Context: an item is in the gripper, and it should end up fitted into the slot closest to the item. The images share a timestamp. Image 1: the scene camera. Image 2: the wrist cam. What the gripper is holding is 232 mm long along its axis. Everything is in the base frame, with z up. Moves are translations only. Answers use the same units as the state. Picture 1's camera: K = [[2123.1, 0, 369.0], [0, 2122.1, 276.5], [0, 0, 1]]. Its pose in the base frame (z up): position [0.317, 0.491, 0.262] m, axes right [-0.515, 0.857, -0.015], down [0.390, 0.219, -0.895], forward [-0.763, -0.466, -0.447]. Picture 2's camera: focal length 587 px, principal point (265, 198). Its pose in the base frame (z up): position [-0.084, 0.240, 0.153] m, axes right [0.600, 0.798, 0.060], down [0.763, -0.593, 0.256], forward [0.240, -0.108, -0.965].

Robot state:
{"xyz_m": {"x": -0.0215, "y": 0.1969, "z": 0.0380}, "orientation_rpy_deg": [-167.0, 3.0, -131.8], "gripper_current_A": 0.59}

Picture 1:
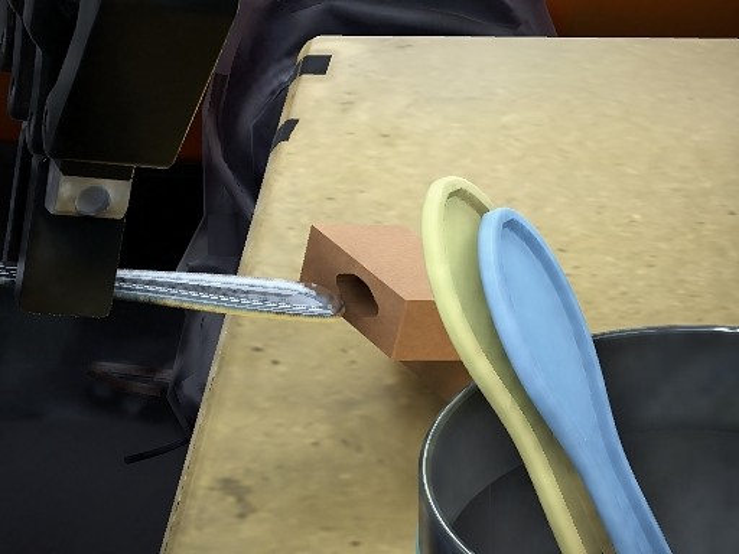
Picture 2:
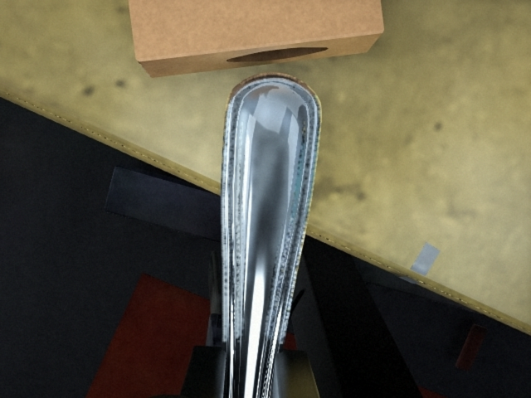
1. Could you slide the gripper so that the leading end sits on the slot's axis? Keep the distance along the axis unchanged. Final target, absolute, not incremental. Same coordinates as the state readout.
{"x": -0.0220, "y": 0.1974, "z": 0.0406}

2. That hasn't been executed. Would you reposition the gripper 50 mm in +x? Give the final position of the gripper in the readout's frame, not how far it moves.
{"x": 0.0285, "y": 0.1969, "z": 0.0380}
